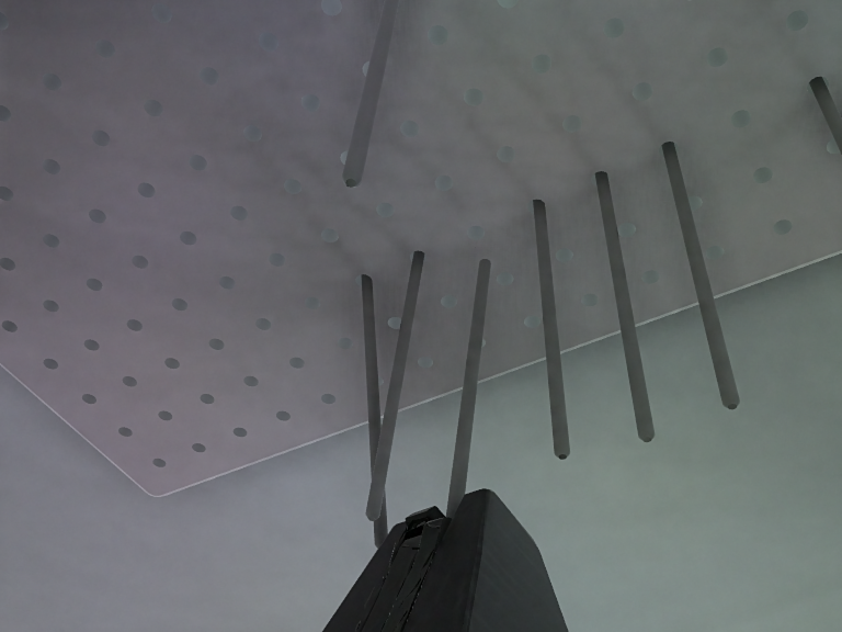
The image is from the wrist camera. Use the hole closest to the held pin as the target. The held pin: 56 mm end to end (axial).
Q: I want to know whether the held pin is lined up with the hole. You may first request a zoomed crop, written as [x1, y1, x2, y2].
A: [390, 200, 670, 480]
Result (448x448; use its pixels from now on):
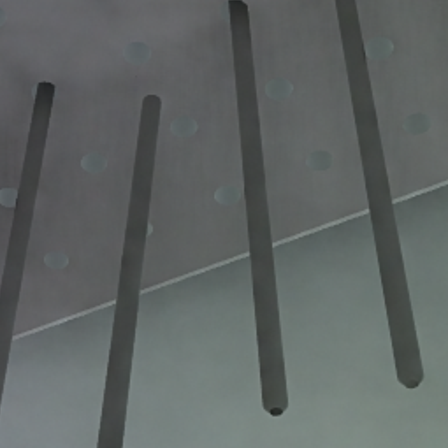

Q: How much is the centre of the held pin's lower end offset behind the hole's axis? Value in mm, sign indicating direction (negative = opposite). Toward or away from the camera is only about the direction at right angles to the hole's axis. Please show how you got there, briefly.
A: Leading end at x=152, y=98, hole at x=137, y=53
Gap along the axis ≈ 6.8 mm
Pushed straight in, it lands at x=153, y=53
Its miss has a component of 0.3 px toward the viewer
Scale that way ≈ 8.8 px/mm
Offset = 0.3 / 8.8 = 0.0 mm
Answer: 0.0

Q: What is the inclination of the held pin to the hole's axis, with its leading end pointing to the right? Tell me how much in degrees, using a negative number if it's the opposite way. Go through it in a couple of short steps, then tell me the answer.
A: Leading end at x=152, y=98
30 mm back along its center line: x=124, y=327
If it were straight, that would be at x=144, y=349
The difference has a component of 21.1 px to the left
At about 13.69 px/mm, that's 21.1 / 13.69 = 1.5 mm
Its rear end leans asin(1.5 / 30) = 3° that way, so its leading end points to the right
Answer: 3

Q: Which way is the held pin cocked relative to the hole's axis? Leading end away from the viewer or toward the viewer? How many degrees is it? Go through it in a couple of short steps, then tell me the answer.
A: If it were straight, the held pin would be seen about 38° from end-on
It's seen about 34° from end-on
Its rear end leans 38 - 34 = 4° toward the viewer, so its leading end points away from the viewer
Answer: 4° away

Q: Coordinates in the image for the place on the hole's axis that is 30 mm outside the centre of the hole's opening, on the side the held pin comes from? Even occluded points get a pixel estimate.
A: x=126, y=283

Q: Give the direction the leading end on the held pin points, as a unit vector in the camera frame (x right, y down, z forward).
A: [0.12, -0.60, 0.79]
